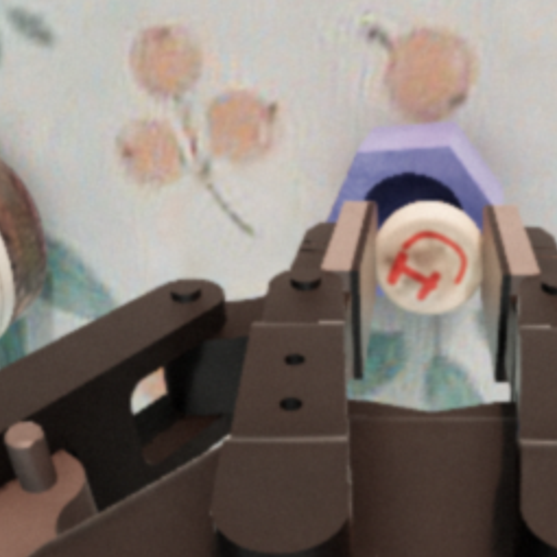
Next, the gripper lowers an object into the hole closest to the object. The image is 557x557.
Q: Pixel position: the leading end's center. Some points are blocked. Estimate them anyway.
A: [429, 248]
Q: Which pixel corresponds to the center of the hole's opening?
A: [411, 224]
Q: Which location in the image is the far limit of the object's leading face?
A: [416, 294]
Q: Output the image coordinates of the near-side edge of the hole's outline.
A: [424, 175]
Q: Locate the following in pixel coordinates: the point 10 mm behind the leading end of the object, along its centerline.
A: [429, 268]
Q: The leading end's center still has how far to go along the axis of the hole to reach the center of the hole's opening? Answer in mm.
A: 12 mm
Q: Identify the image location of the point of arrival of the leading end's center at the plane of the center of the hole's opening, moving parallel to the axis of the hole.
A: [434, 228]
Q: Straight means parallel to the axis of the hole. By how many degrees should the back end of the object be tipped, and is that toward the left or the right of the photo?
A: 4°, toward the left.
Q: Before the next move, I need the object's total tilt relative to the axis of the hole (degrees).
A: 5
